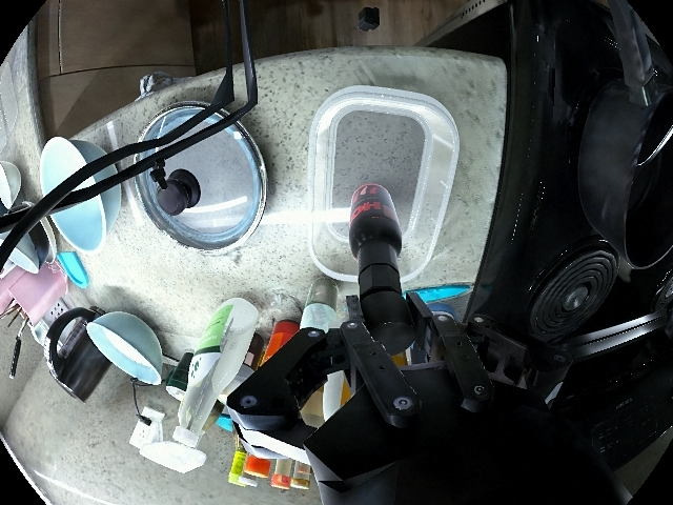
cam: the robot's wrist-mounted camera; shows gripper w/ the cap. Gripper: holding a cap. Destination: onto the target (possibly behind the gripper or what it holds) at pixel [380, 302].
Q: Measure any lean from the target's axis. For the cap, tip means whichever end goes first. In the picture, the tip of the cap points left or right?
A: left
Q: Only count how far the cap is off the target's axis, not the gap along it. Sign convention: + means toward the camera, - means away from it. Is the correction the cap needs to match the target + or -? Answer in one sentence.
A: The correction is +.
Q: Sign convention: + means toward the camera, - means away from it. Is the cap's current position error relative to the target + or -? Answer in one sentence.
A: The error is -.
